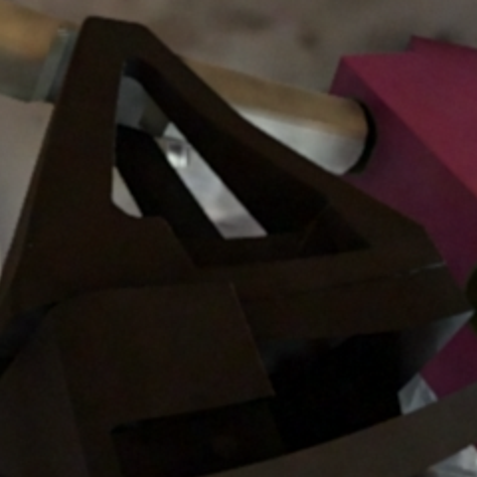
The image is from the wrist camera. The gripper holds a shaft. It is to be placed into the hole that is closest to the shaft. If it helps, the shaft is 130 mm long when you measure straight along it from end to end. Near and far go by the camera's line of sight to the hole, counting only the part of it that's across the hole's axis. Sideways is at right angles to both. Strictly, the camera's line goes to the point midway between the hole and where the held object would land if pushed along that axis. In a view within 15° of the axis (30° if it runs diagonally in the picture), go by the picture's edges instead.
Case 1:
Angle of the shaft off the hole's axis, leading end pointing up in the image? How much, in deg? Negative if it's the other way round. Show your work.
Leading end at (346, 138)
50 mm back along its center line: (167, 96)
If it were straight, that would be at (161, 153)
The difference has a component of 56.7 px up in the image
At about 4.35 px/mm, that's 56.7 / 4.35 = 13.0 mm
Its back end leans asin(13.0 / 50) = 15° that way, so its leading end points down in the image
=> -15
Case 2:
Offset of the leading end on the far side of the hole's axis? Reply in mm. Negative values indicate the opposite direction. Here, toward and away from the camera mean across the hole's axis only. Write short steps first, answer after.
Leading end at (346, 138), hole at (352, 136)
Gap along the axis ≈ 3.6 mm
Pushed straight in, it lands at (357, 136)
Its miss has a component of 4.6 px toward the camera
Scale that way ≈ 2.22 px/mm
Offset = 4.6 / 2.22 = 2.1 mm
=> -2.1
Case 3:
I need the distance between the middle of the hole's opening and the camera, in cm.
17.4 cm
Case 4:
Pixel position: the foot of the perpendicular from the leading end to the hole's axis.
(341, 137)
